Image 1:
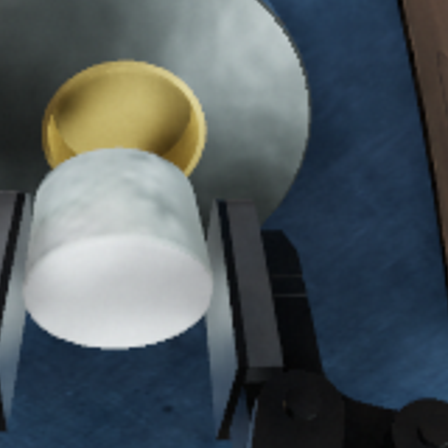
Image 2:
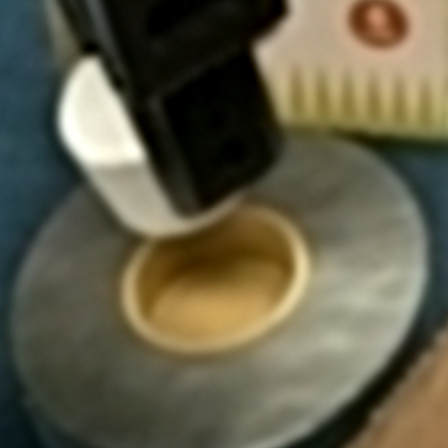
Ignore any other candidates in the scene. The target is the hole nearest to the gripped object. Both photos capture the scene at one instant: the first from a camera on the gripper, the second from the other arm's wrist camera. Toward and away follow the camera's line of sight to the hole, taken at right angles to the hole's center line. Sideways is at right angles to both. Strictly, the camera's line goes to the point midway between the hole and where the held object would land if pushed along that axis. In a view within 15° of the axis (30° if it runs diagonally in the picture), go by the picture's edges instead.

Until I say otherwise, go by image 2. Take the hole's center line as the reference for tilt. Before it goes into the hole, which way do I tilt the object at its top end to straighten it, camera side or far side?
Far side
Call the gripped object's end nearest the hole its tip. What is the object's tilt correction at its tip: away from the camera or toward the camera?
The tip needs 5° toward the camera.
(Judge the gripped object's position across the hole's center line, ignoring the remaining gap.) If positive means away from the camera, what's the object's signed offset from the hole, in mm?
+2 mm
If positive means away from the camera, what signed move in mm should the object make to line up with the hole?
-2 mm
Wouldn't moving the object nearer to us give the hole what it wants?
Yes
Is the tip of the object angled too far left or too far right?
Too far right
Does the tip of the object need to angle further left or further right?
Further left
